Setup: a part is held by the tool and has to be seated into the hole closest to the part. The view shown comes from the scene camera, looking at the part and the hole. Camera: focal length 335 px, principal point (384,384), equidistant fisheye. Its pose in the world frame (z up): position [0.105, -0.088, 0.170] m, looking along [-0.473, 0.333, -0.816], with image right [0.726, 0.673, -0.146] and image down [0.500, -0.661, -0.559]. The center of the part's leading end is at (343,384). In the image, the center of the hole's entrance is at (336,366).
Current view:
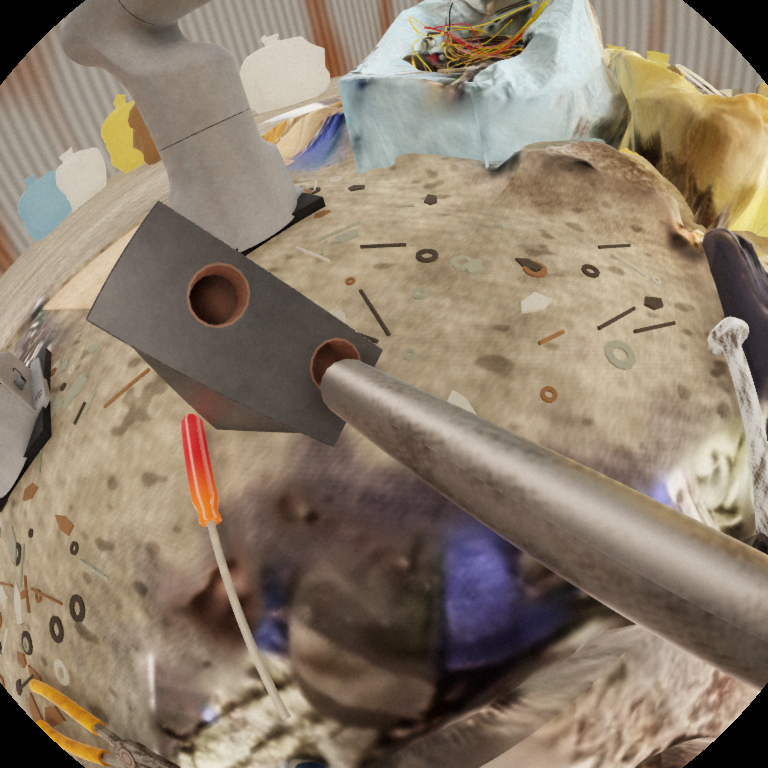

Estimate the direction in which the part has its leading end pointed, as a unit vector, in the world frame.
[-0.92, 0.07, -0.39]
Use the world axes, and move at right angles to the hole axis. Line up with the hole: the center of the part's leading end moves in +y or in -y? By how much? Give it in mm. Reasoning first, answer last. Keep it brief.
Move down in the image ≈ -6.2 mm, along [0.28, -0.83, -0.49]
Move away from the camera ≈ 2.4 mm, along [0.41, 0.56, -0.72]
y: -6.2 × -0.83 + 2.4 × 0.56 = 6.5 mm
So: 6.5 mm +y
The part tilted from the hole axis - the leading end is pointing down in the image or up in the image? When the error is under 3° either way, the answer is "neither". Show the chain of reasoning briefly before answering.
Leading end at (343,384)
50 mm back along its center line: (428,435)
If it were straight, that would be at (427,412)
The difference has a component of 22.6 px down in the image
At about 3.62 px/mm, that's 22.6 / 3.62 = 6.2 mm
Its back end leans asin(6.2 / 50) = 7° that way, so its leading end points up in the image
So: Up
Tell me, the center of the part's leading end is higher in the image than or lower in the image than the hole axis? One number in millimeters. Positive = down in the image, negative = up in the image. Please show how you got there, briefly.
Leading end at (343,384), hole at (336,366)
Gap along the axis ≈ 14.9 mm
Pushed straight in, it lands at (327,378)
Its miss has a component of 14.3 px down in the image
Scale that way ≈ 2.31 px/mm
Offset = 14.3 / 2.31 = 6.2 mm
So: 6.2
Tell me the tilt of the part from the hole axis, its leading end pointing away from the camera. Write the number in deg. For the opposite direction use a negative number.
-4
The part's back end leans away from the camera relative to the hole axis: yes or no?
Yes
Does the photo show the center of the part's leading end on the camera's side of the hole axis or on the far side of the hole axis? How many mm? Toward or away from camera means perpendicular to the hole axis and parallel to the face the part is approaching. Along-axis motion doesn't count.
2.4 mm to the camera's side
